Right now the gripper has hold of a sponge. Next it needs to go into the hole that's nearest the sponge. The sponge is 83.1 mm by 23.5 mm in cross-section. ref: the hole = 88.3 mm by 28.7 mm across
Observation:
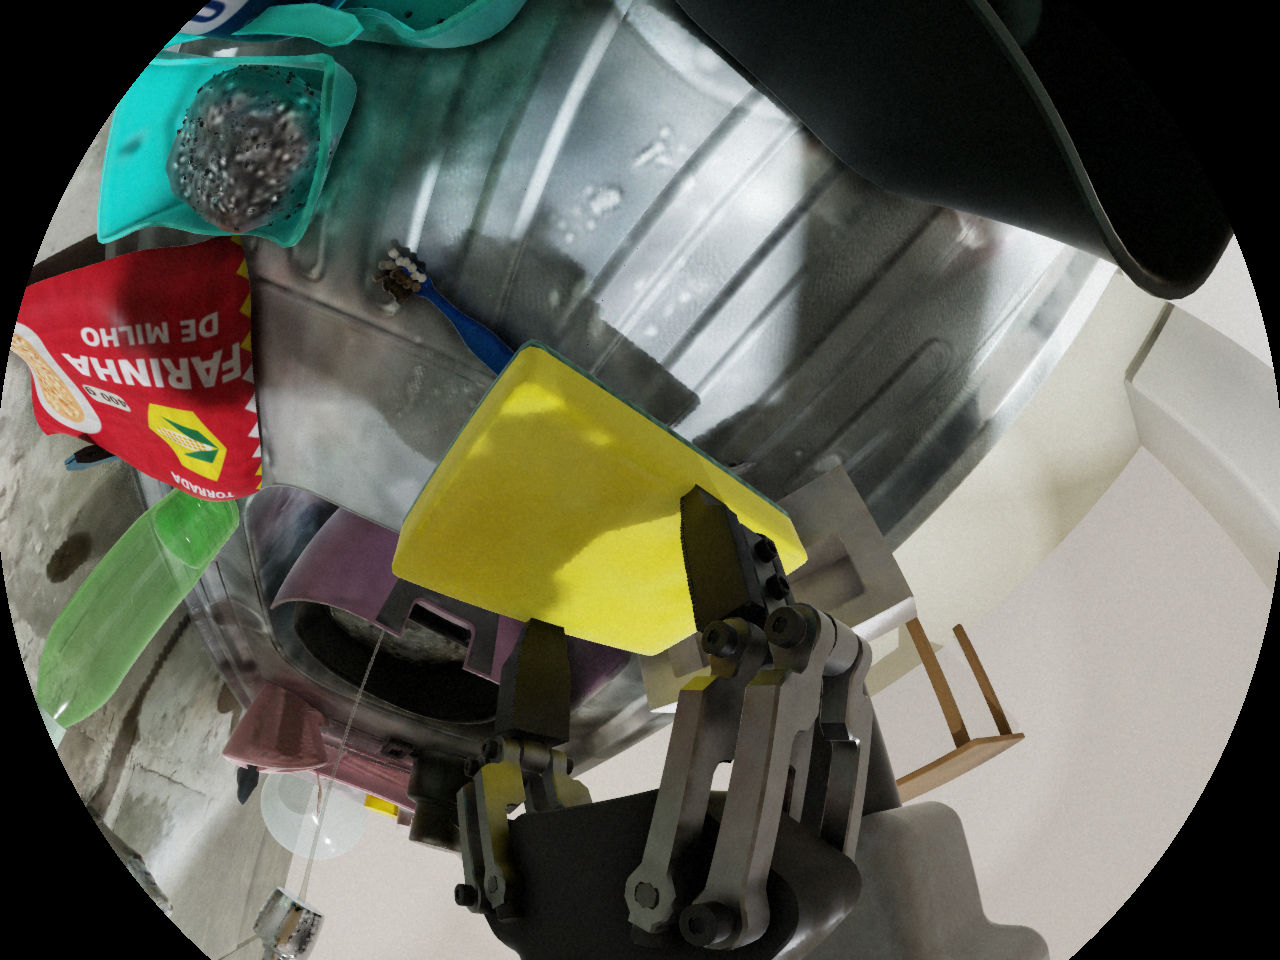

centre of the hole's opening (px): (755, 610)
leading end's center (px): (718, 591)
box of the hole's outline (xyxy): [660, 530, 866, 679]
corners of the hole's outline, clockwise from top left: (660, 620), (836, 530), (866, 591), (674, 679)
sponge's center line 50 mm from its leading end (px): (626, 552)
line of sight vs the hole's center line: 25 degrees
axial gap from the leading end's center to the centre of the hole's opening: 10.9 mm
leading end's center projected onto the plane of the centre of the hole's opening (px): (729, 597)

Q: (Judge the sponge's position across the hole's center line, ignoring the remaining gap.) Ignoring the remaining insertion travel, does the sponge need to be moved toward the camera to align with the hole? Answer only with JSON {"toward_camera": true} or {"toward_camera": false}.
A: {"toward_camera": true}

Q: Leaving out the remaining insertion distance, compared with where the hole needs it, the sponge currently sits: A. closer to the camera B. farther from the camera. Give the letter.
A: B

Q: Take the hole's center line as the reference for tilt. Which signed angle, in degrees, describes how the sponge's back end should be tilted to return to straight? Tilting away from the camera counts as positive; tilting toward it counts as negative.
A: -11°

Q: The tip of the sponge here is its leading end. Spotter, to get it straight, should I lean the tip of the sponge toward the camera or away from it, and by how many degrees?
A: Away from the camera, 11°

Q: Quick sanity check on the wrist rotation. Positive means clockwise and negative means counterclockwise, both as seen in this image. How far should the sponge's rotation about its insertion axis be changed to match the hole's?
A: 2°

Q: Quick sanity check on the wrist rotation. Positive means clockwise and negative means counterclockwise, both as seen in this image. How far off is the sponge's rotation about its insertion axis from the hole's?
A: -2°
